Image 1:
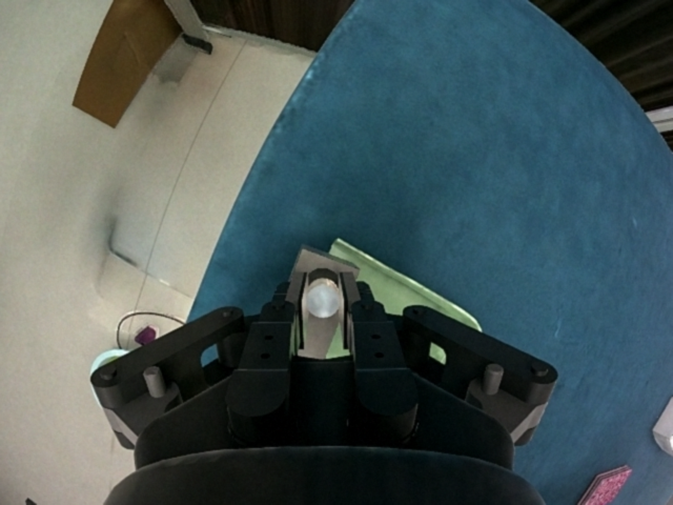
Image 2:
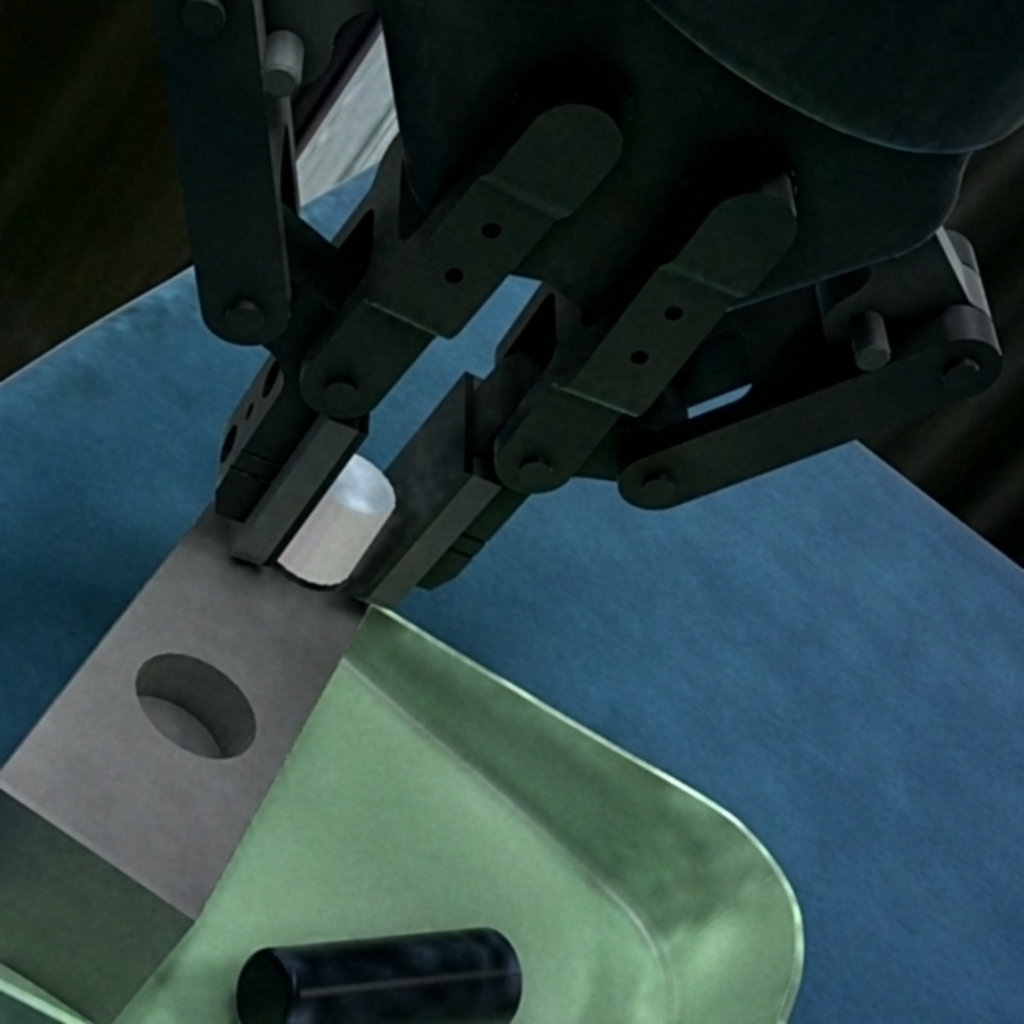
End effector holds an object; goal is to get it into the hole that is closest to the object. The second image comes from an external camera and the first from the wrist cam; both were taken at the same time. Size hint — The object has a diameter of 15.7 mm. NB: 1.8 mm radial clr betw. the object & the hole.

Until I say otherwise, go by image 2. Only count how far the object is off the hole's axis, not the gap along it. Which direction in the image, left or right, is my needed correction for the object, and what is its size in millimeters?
Left, 1 mm

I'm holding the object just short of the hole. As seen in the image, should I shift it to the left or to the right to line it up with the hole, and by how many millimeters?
To the left, 1 mm

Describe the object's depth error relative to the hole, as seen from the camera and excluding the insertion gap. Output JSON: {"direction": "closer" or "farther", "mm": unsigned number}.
{"direction": "closer", "mm": 3}

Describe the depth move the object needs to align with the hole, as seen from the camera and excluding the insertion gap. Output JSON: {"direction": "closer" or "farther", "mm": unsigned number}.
{"direction": "farther", "mm": 3}

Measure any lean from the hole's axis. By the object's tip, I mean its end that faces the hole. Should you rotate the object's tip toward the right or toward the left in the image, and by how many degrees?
Toward the left, 3°

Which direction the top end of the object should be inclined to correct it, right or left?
It should be inclined to the right.

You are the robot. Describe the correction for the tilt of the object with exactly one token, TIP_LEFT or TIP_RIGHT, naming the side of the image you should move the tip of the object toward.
TIP_LEFT
